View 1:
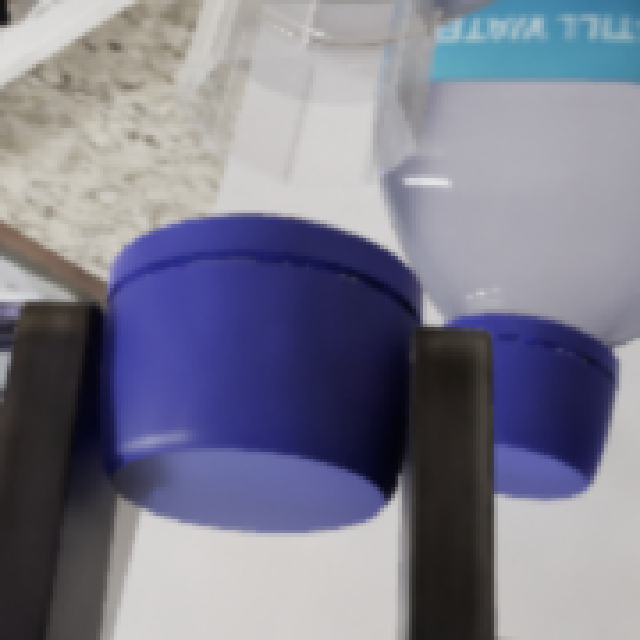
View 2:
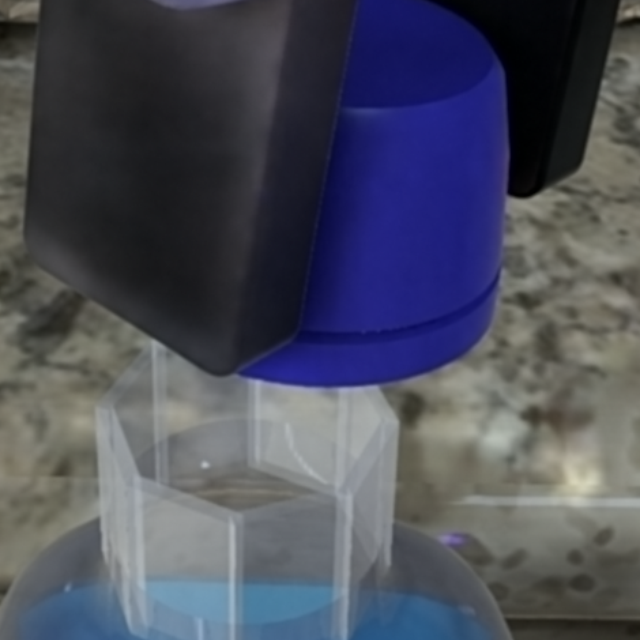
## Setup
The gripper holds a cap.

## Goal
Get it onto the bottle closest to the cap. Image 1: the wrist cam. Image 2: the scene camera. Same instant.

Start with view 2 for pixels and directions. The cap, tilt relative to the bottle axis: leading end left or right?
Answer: Left

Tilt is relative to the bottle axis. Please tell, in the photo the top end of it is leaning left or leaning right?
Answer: right

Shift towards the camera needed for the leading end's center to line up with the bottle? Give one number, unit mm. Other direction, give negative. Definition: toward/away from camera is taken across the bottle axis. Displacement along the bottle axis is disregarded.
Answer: -3.3

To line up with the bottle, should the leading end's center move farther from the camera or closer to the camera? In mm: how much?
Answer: Farther, 3.3 mm

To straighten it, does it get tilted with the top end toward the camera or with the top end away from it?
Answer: Top toward

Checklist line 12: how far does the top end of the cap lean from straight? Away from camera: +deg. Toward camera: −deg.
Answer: 6°
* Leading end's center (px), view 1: (266, 285)
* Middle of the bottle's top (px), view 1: (295, 123)
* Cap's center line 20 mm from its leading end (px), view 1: (249, 479)
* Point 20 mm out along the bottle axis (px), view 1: (254, 291)
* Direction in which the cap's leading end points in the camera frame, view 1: [0.07, -0.84, 0.53]
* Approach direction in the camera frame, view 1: [0.20, -0.83, 0.52]
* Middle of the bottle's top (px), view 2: (247, 413)
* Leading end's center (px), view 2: (297, 281)
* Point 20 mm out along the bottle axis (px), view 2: (248, 223)
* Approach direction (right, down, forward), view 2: [0.00, 0.88, 0.47]
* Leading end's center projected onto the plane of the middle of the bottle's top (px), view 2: (293, 440)
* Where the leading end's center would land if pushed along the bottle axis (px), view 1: (299, 151)

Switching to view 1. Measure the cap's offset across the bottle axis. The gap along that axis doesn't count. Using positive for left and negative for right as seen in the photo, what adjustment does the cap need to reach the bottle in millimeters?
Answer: +1.0 mm

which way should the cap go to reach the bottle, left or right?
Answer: left

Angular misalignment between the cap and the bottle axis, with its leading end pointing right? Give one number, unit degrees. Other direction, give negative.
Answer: -8

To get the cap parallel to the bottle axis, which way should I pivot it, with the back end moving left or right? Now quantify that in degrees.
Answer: Left, 8°
